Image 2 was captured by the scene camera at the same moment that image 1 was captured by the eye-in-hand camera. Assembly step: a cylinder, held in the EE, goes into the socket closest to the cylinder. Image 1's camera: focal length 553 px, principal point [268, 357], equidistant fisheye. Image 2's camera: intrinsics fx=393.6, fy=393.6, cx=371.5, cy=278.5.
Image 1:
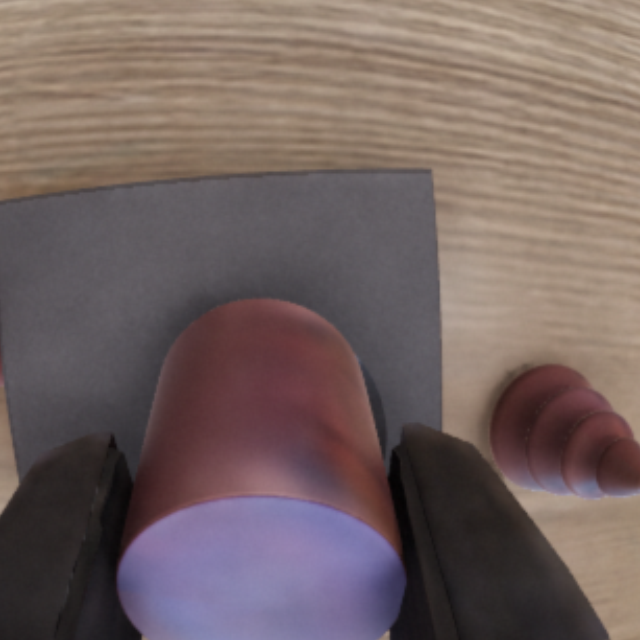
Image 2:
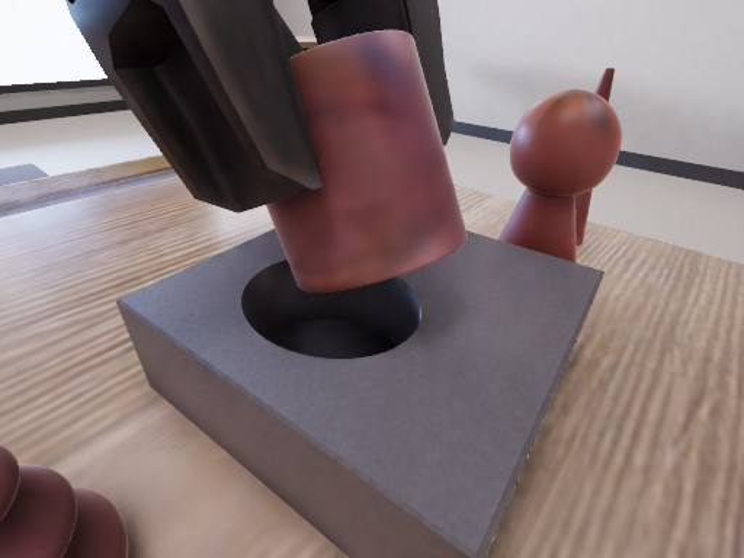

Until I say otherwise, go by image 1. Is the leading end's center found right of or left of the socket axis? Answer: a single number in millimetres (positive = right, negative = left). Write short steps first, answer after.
Leading end at [261, 404], socket at [288, 442]
Gap along the axis ≈ 11.8 mm
Pushed straight in, it lands at [260, 391]
Its miss has a component of 28.0 px left
Scale that way ≈ 5.11 px/mm
Offset = 28.0 / 5.11 = 5.5 mm
Answer: -5.5
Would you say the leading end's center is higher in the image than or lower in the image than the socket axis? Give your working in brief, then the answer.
Leading end at [261, 404], socket at [288, 442]
Gap along the axis ≈ 11.8 mm
Pushed straight in, it lands at [260, 391]
Its miss has a component of 51.9 px up in the image
Scale that way ≈ 4.98 px/mm
Offset = 51.9 / 4.98 = 10.4 mm
Answer: Higher
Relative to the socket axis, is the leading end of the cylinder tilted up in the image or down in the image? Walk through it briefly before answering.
Leading end at [261, 404]
30 mm back along its center line: [260, 542]
If it were straight, that would be at [265, 456]
The difference has a component of 94.8 px down in the image
At about 7.31 px/mm, that's 94.8 / 7.31 = 13.0 mm
Its tail end leans asin(13.0 / 30) = 26° that way, so its leading end points up in the image
Answer: Up
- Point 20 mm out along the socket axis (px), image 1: [296, 476]
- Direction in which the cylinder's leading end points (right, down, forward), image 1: [0.00, -0.54, 0.84]
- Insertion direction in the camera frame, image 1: [-0.03, -0.13, 0.99]
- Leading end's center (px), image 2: [379, 262]
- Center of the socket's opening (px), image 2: [330, 297]
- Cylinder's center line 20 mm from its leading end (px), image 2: [351, 175]
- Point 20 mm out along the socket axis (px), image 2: [327, 223]
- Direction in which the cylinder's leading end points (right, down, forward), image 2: [0.30, 0.92, 0.25]
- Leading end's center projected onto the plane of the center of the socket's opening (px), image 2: [377, 304]
